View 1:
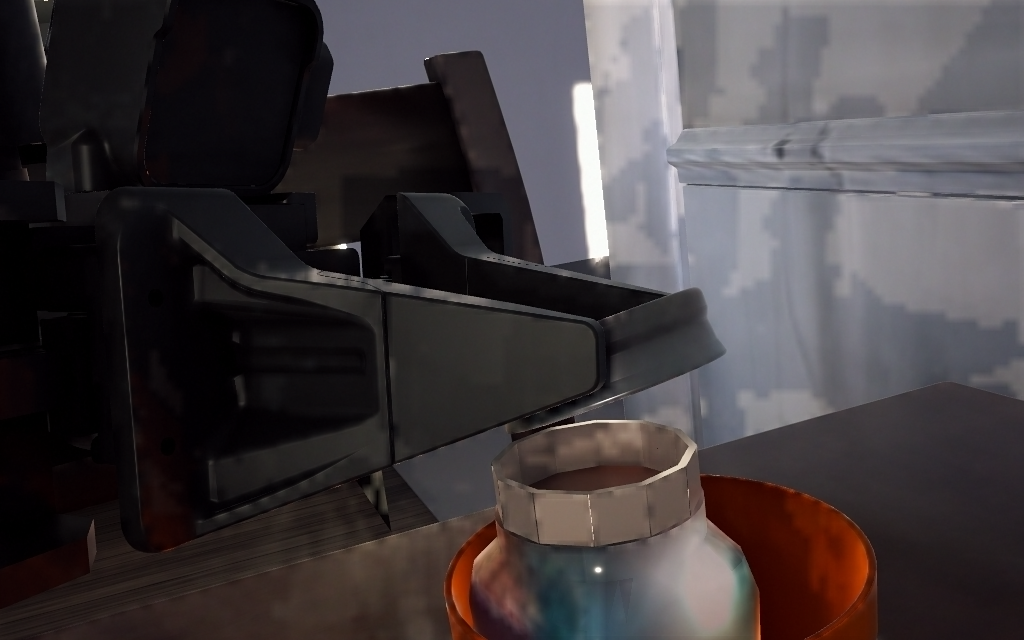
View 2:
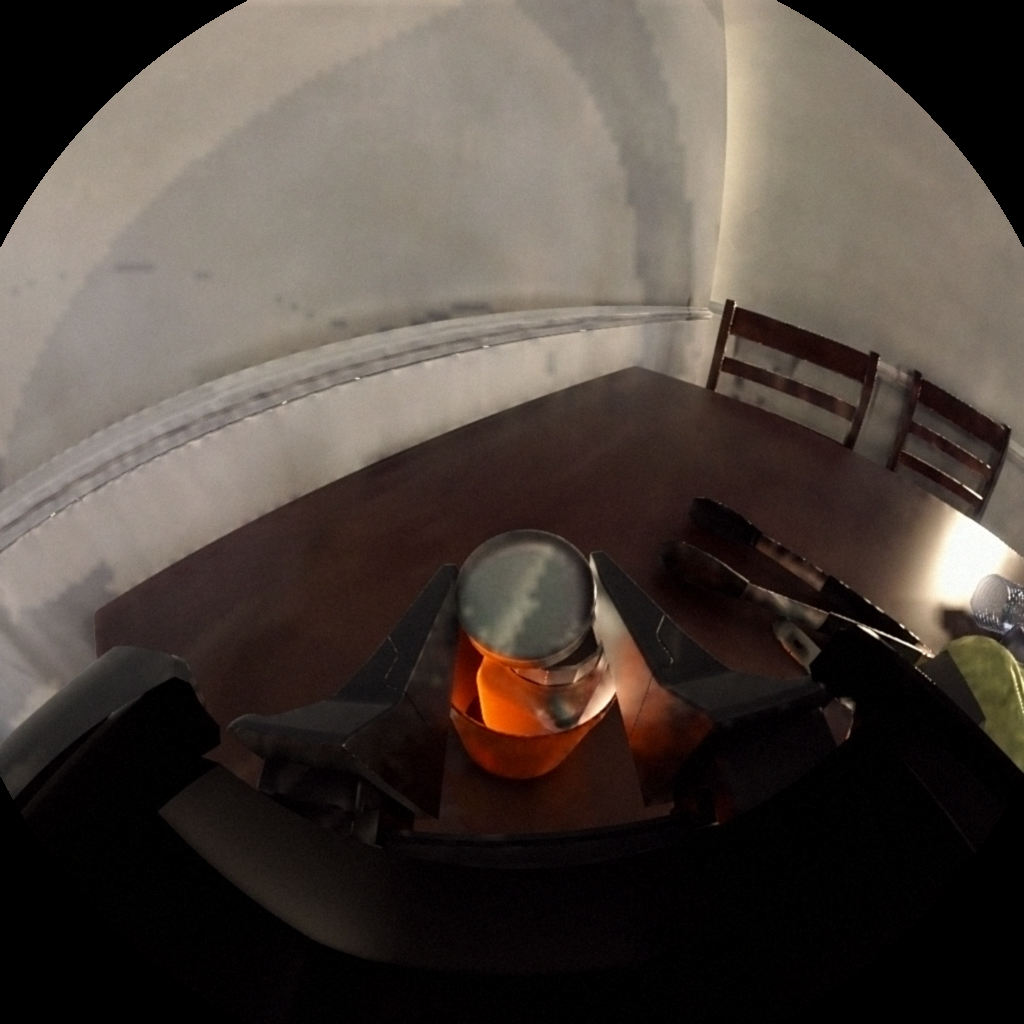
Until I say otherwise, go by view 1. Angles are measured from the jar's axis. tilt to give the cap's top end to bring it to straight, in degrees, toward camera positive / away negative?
+14°
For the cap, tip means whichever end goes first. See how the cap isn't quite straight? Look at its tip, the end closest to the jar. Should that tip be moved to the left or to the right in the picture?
Left
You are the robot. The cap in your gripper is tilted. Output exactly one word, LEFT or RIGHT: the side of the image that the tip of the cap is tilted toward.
RIGHT
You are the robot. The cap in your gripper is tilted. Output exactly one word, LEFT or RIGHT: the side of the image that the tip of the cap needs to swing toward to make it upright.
LEFT
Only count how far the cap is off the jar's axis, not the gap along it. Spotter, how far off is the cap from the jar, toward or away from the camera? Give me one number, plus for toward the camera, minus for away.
-7.9 mm
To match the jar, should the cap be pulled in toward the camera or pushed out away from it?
Pulled in
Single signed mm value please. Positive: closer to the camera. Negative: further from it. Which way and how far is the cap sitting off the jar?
-7.9
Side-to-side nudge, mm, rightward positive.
-5.4 mm
